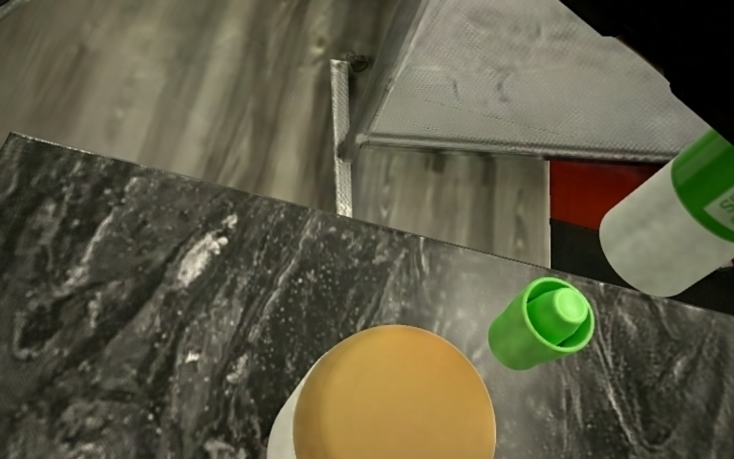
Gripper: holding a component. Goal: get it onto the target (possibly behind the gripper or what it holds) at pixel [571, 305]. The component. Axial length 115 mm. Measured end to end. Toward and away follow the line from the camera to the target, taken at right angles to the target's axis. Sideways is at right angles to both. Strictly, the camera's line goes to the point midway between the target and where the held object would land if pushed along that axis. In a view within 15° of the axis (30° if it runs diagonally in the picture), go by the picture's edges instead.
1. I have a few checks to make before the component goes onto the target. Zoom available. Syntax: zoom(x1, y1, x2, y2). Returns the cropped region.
zoom(354, 79, 734, 459)
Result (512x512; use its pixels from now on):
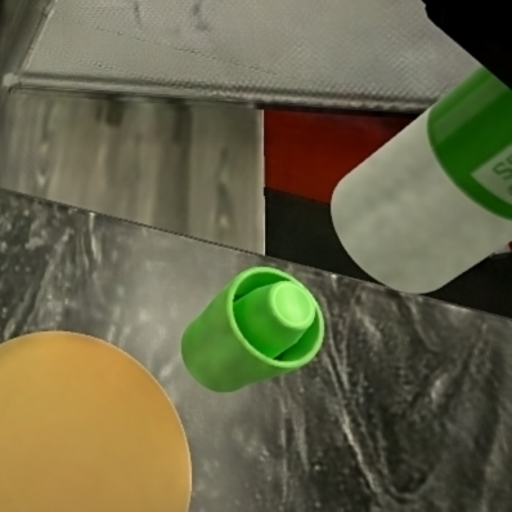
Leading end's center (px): (389, 231)
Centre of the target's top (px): (292, 304)
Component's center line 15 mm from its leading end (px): (473, 171)
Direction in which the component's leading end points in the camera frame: [-0.28, 0.50, 0.82]
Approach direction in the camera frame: [-0.25, 0.45, 0.86]
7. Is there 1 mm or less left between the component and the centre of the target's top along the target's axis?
No
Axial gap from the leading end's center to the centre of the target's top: 32.6 mm
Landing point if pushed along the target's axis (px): (264, 314)
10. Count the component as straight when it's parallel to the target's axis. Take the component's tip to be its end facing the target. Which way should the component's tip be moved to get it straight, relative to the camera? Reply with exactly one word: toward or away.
away
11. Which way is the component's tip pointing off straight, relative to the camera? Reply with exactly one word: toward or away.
toward
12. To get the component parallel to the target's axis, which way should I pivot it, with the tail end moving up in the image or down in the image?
Down
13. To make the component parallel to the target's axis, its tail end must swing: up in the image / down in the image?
Down
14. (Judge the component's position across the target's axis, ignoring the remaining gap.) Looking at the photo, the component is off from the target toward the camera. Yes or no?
Yes
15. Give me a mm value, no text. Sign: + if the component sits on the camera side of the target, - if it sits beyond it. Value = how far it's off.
5.9
